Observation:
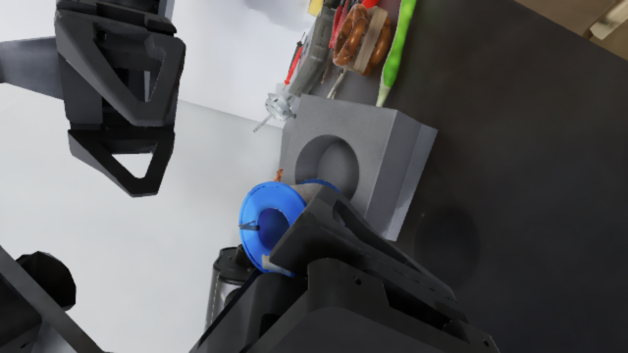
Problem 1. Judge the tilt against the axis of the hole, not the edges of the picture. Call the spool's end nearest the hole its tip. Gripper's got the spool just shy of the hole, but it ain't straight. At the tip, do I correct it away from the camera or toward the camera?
Toward
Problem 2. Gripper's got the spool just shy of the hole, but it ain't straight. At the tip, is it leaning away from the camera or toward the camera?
Away
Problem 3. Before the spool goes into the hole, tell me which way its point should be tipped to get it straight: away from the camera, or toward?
Toward
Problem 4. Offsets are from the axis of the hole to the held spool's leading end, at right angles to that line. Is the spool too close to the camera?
No.
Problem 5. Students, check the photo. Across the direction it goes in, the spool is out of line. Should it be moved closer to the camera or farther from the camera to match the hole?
Closer
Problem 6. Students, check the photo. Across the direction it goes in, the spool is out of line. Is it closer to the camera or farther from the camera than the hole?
Farther
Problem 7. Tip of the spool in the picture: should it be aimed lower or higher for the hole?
lower
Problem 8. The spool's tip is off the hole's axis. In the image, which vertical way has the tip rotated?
Up
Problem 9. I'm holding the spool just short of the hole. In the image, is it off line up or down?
down
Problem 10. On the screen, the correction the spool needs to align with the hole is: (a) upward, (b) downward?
(a) upward
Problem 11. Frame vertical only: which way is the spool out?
Toward the bottom
